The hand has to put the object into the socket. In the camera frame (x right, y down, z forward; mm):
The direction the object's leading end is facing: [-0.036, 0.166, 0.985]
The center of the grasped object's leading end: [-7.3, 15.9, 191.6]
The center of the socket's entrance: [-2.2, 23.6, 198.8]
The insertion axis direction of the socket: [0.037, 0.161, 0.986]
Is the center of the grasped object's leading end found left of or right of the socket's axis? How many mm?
5 mm left

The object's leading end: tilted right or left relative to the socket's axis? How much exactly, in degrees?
4.2° left

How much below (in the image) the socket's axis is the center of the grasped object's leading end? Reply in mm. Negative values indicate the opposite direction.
-6

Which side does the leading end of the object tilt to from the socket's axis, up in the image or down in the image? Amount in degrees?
0.3° down
